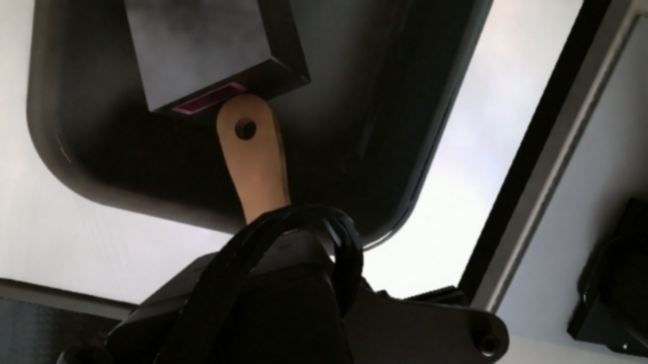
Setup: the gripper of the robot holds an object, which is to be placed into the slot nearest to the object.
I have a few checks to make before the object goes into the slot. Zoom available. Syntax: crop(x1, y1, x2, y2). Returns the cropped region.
crop(140, 20, 350, 230)
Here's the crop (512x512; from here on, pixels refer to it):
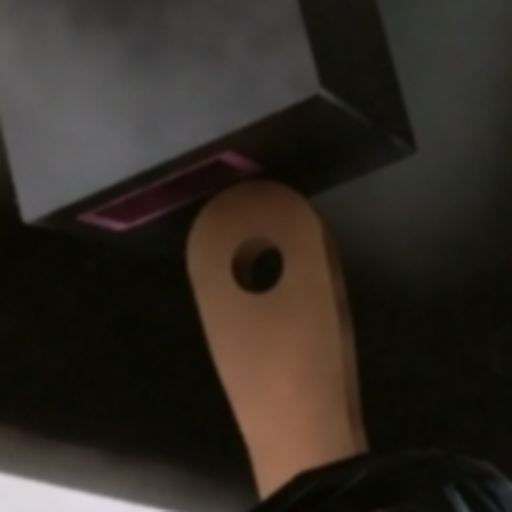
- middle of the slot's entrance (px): [171, 193]
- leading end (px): [246, 189]
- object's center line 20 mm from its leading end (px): [275, 309]
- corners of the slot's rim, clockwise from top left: [90, 214], [217, 158], [251, 172], [129, 224]
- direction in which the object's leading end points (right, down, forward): [-0.26, -0.96, 0.13]
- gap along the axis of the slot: 1.2 mm
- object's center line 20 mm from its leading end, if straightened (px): [277, 309]
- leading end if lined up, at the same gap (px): [172, 200]
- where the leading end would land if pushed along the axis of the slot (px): [244, 182]

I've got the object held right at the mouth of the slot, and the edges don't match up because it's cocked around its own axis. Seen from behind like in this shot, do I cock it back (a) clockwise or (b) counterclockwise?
b

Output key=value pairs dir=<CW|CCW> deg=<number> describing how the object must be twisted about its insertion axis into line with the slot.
dir=CCW deg=10

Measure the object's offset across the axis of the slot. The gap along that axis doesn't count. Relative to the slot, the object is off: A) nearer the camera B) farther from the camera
B

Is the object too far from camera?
Yes

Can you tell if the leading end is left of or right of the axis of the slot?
right
